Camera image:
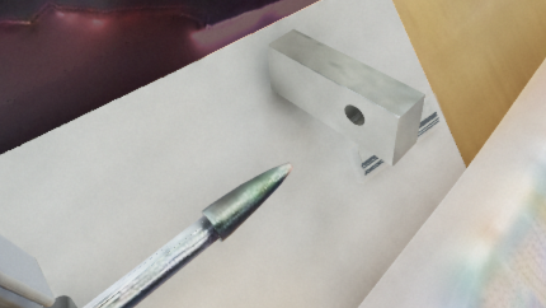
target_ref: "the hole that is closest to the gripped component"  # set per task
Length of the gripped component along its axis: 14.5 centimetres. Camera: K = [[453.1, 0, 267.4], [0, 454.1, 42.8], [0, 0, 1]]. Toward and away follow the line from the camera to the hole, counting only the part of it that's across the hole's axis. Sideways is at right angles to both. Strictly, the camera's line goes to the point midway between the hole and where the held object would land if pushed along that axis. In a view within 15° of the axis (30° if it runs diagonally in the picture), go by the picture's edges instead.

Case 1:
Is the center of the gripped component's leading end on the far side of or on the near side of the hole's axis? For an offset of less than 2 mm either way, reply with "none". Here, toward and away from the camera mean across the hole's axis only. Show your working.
Leading end at [290, 164], hole at [354, 115]
Gap along the axis ≈ 29.9 mm
Pushed straight in, it lands at [351, 113]
Its miss has a component of 1.3 px to the far side
Scale that way ≈ 1.75 px/mm
Offset = 1.3 / 1.75 = 0.7 mm
Answer: none

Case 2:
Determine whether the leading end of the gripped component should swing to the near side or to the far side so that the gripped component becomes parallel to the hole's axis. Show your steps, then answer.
If it were straight, the gripped component would be seen about 64° from end-on
It's seen about 71° from end-on
Its rear end leans 71 - 64 = 7° to the far side, so its leading end points to the near side
Answer: far side
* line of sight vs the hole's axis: 54°
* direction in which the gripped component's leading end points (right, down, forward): [0.77, -0.48, 0.42]
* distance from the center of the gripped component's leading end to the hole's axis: 1.2 mm
